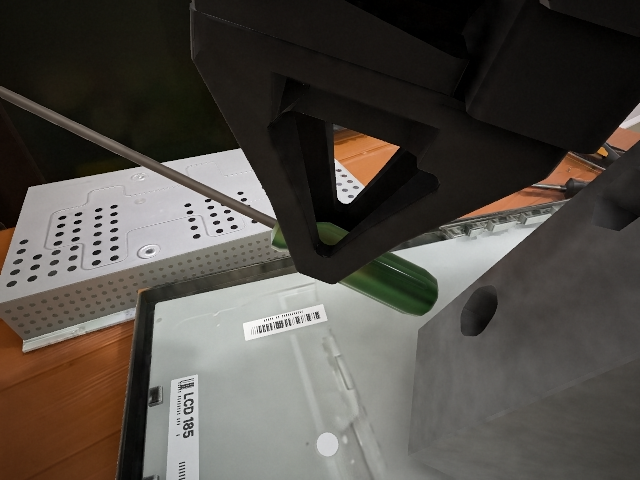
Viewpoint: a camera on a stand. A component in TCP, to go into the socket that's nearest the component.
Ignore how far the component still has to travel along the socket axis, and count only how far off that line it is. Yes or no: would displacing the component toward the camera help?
No
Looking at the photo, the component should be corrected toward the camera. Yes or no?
No
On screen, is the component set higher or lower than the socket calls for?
lower
